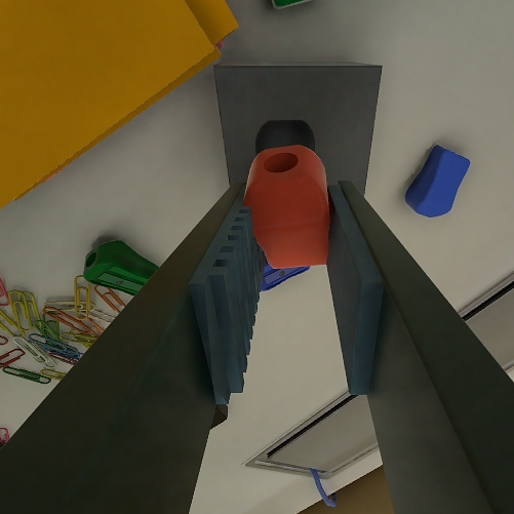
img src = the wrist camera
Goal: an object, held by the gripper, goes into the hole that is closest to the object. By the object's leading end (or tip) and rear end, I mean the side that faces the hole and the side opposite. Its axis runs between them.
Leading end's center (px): (293,202)
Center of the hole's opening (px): (286,171)
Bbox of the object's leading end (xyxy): [250, 144, 331, 245]
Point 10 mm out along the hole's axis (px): (289,181)
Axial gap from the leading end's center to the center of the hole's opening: 34 mm
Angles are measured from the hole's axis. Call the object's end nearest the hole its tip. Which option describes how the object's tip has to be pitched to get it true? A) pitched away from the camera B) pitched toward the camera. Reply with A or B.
A
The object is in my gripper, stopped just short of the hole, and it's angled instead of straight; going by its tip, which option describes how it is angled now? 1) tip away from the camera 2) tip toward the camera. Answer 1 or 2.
2
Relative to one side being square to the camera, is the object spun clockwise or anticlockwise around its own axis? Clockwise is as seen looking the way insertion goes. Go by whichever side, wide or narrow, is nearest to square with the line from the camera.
Anticlockwise
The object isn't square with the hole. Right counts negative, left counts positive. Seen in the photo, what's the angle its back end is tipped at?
12.6°
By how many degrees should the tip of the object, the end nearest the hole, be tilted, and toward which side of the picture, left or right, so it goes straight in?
12.6° to the left
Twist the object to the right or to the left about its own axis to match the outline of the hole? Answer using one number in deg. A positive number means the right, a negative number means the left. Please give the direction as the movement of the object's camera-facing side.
9.8
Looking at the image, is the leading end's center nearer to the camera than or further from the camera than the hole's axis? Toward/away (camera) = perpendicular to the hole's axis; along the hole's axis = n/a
Nearer
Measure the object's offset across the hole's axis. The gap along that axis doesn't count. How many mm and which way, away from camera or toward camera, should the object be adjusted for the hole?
4 mm away from the camera.
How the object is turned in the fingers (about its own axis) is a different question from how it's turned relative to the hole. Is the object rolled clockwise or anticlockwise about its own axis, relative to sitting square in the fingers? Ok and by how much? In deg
7.9° anticlockwise
